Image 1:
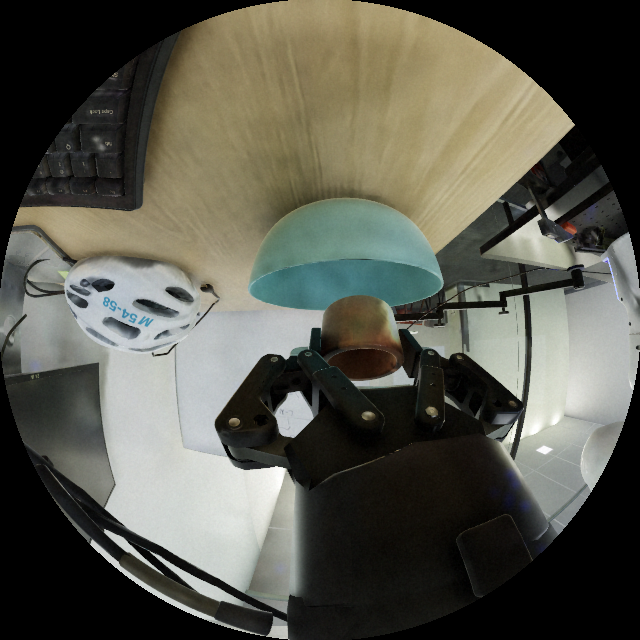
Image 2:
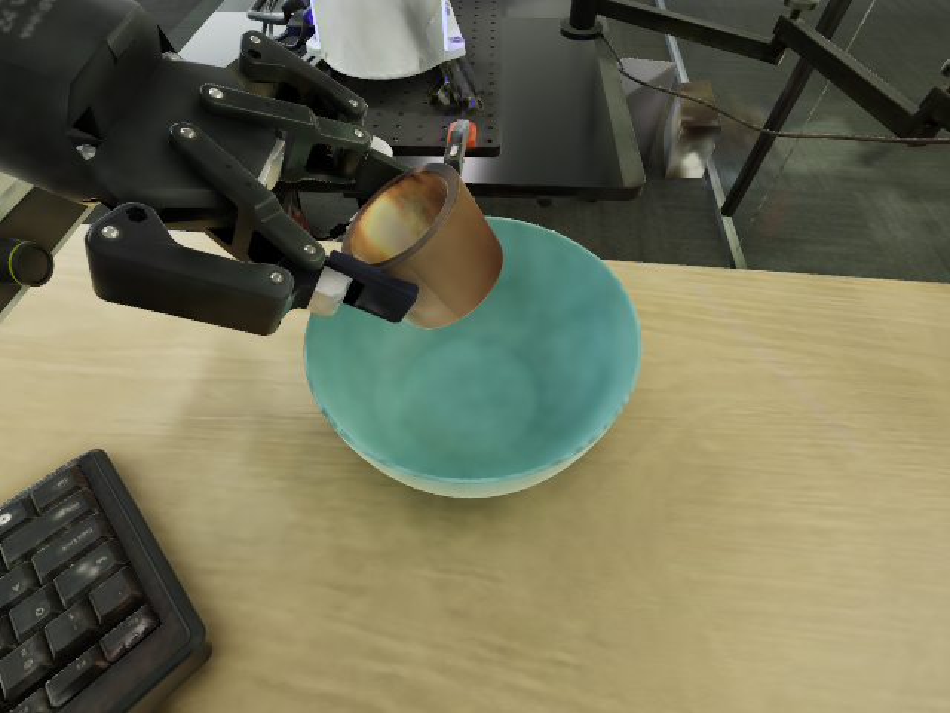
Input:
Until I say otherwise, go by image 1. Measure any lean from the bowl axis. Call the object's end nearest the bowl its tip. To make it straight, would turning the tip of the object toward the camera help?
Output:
Yes

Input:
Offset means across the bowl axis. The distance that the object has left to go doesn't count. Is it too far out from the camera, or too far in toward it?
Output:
Too far in toward the camera, 10.4 mm.

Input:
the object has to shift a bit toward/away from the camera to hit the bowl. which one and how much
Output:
away, 10.4 mm

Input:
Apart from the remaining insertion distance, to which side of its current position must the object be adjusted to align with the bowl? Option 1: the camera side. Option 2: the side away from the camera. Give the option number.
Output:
2

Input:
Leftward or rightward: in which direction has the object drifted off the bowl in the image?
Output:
Rightward

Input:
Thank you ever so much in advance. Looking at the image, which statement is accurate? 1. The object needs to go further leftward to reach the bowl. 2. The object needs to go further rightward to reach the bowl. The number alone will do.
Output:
1

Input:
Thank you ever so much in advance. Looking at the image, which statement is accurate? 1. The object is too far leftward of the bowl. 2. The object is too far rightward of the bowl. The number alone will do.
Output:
2
